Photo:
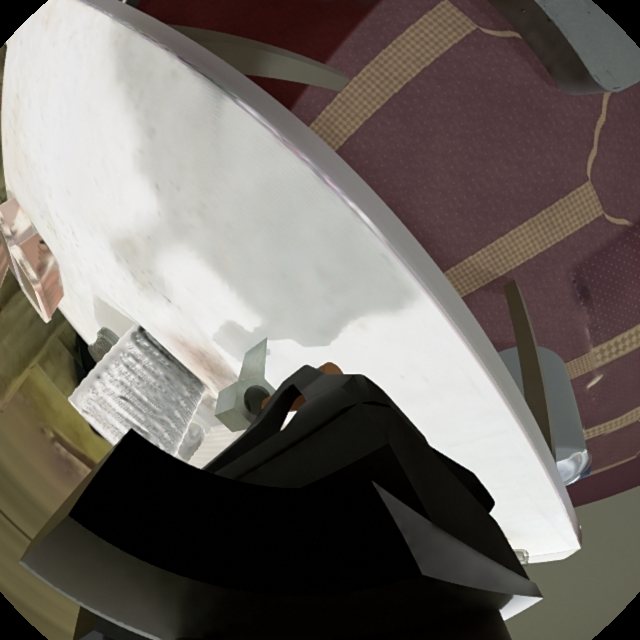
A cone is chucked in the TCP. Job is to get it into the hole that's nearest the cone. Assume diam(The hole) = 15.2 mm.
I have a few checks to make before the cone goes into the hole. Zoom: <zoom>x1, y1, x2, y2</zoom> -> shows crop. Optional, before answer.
<zoom>220, 350, 320, 450</zoom>
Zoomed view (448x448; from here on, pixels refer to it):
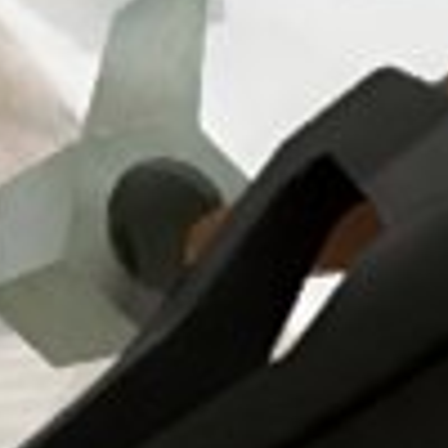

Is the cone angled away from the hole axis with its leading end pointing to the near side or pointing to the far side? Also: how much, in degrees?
15° to the near side

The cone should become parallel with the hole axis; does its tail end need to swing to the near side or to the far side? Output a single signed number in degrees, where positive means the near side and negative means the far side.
15

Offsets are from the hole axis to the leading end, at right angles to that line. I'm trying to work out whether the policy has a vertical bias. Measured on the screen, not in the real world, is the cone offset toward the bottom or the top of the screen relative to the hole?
Bottom

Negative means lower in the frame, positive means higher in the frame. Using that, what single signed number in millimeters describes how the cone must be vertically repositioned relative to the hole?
+4.5 mm
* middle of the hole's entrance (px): (170, 225)
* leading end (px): (206, 257)
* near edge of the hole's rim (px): (110, 246)
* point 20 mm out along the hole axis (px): (267, 187)
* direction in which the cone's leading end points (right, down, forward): [-0.79, 0.41, 0.45]
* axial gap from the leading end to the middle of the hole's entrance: 5.1 mm
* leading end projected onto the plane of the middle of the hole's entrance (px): (184, 265)
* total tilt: 15°
